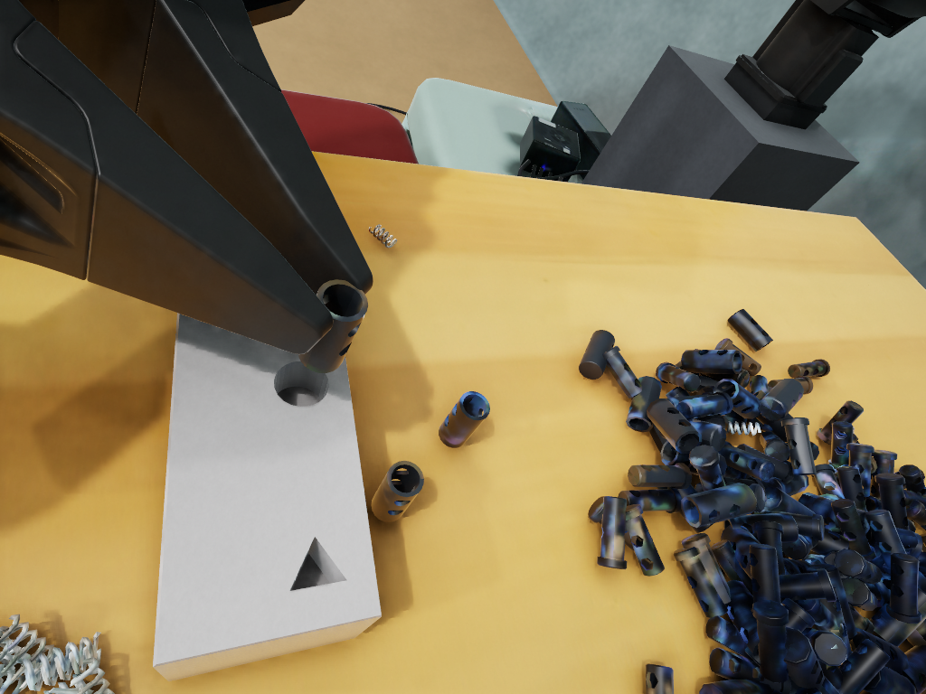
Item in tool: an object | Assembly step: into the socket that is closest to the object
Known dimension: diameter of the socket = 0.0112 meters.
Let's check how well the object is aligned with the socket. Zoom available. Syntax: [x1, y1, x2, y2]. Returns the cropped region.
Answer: [220, 260, 430, 470]
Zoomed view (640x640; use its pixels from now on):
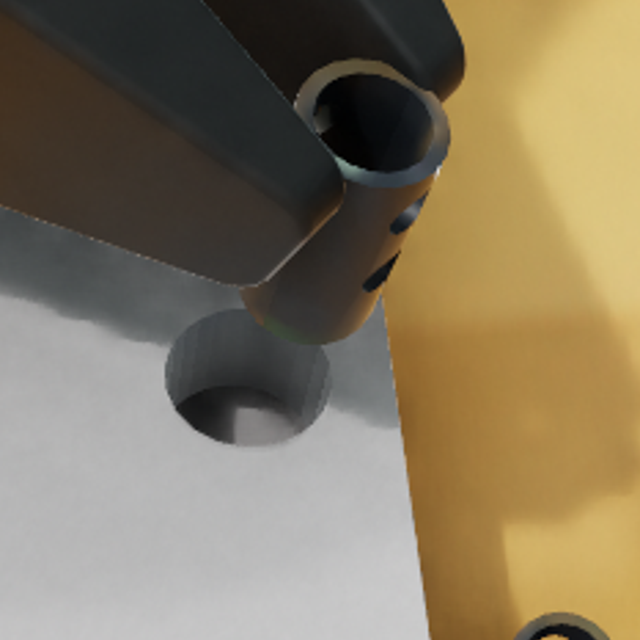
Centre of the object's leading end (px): (306, 288)
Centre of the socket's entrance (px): (249, 375)
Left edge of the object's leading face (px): (237, 271)
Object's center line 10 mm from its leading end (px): (341, 202)
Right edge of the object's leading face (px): (373, 304)
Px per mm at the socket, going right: 14.8
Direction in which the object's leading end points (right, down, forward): [-0.41, 0.51, 0.75]
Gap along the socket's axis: 15.0 mm
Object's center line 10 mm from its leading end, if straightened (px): (329, 192)
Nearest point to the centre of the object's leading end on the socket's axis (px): (274, 252)
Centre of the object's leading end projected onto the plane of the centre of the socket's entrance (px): (278, 408)
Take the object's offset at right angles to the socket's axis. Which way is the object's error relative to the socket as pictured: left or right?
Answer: Right
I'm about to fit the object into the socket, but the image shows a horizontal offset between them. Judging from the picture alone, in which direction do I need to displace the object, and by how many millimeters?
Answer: Left, 2.3 mm.
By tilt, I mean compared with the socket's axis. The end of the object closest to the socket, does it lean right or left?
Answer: It leans left.
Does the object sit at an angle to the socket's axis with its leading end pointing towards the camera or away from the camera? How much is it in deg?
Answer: 3° away
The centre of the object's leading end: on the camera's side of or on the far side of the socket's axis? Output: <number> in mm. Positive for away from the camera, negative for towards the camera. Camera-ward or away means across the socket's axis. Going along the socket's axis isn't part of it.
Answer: -2.2
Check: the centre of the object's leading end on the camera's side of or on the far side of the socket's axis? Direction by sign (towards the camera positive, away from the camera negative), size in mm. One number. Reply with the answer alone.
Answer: +2.2
